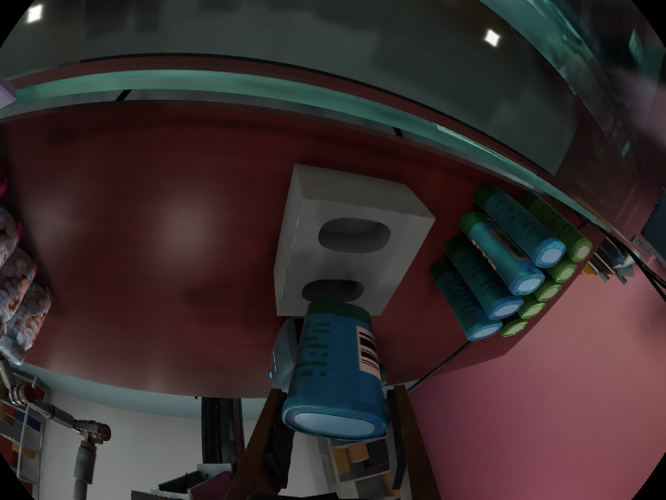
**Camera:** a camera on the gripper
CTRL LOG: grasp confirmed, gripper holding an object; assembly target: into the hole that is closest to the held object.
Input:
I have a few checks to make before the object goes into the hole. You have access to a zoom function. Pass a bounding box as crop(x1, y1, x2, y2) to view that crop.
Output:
crop(190, 230, 430, 470)
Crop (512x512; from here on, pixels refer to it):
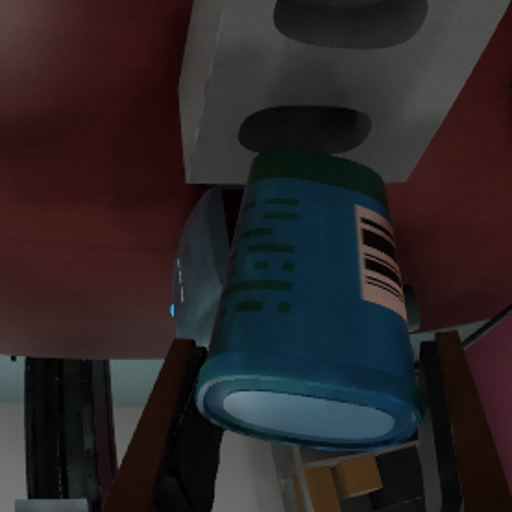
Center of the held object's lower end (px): (317, 185)
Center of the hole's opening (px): (306, 132)
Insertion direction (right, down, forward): [-0.21, -0.64, 0.74]
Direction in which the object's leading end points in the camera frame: [0.03, -0.31, 0.95]
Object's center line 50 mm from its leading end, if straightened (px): (364, 351)
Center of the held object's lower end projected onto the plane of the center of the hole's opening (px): (305, 145)
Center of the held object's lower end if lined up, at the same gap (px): (318, 173)

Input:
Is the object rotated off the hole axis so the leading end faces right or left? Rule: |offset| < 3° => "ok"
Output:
Right

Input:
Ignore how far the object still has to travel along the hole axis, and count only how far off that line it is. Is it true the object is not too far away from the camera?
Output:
No

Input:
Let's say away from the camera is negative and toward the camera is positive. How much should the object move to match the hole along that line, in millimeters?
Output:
+5.8 mm

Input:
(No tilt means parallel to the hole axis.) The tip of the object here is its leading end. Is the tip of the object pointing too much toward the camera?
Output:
No

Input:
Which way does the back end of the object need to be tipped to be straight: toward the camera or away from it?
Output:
The back end needs to be tipped away from the camera.
